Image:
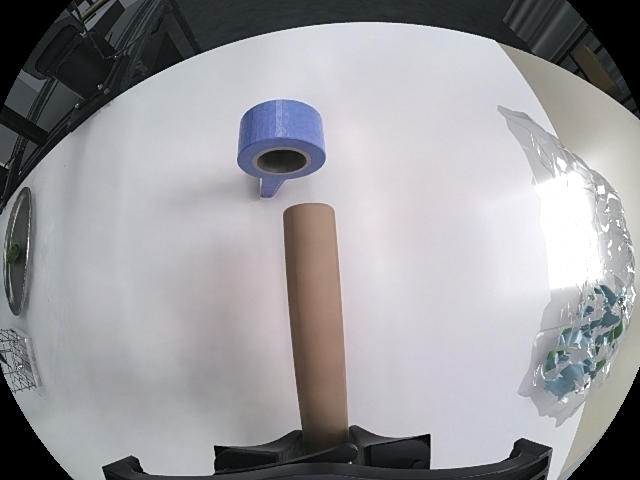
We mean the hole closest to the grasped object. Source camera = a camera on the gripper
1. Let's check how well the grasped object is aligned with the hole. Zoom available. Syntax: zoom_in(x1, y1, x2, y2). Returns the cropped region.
zoom_in(180, 50, 520, 390)
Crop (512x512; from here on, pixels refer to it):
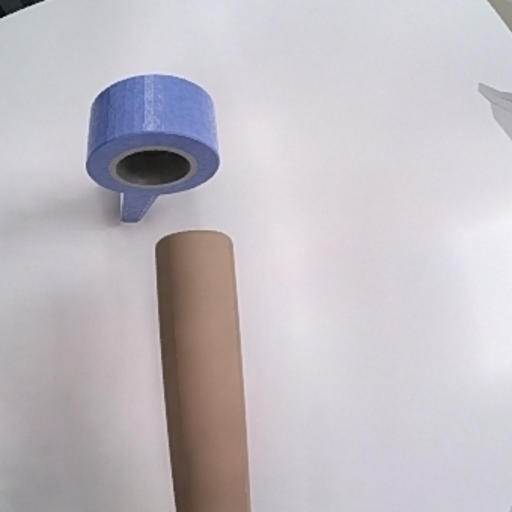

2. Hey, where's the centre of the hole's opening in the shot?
x=153, y=169

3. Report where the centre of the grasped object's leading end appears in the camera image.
x=193, y=238

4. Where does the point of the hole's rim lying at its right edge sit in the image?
x=190, y=167

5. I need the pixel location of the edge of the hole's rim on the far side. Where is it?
x=155, y=185

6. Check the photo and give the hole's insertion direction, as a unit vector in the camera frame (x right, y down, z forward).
[-0.07, -0.99, 0.15]

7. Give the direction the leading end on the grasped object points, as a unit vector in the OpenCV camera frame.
[-0.07, -0.99, 0.12]

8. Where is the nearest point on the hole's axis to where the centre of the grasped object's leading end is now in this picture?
x=155, y=241

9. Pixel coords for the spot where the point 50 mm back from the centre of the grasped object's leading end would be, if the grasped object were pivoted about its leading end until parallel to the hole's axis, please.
x=204, y=391

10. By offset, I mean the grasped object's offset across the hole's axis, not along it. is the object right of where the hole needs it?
yes
